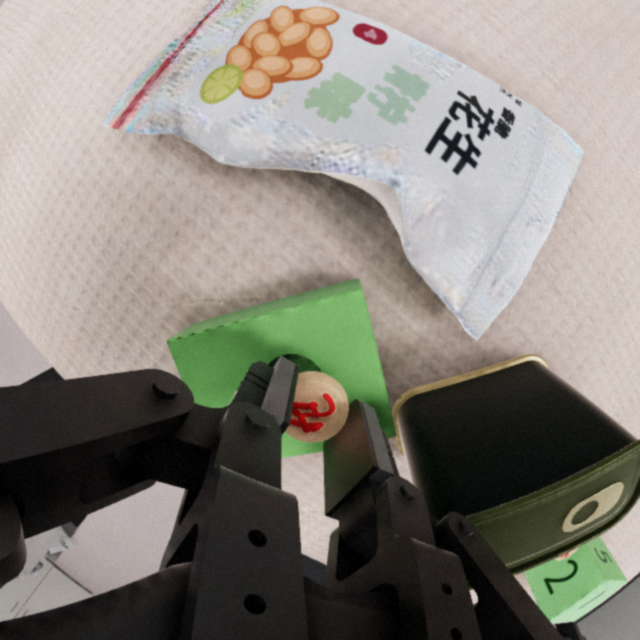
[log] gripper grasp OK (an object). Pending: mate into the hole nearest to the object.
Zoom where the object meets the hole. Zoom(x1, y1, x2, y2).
zoom(200, 290, 380, 470)
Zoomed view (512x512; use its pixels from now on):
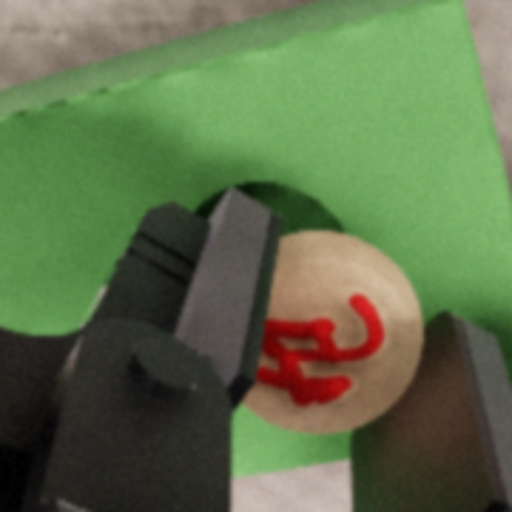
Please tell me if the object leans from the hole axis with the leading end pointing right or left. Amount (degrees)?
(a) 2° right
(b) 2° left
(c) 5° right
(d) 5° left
d
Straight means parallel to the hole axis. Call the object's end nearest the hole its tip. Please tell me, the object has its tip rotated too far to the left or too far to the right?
Too far to the left.
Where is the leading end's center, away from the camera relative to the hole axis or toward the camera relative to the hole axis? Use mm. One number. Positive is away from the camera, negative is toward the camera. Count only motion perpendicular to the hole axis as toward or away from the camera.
-4
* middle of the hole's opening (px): [265, 265]
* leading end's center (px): [317, 315]
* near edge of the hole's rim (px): [286, 185]
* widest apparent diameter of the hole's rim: 178 px
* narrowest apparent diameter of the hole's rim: 157 px
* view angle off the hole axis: 27°
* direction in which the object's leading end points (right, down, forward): [-0.03, -0.20, 0.98]
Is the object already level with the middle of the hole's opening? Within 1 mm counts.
no
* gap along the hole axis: 18 mm
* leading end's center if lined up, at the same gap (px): [245, 326]
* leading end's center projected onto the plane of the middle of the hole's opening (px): [329, 255]
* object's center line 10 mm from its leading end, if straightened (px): [309, 356]
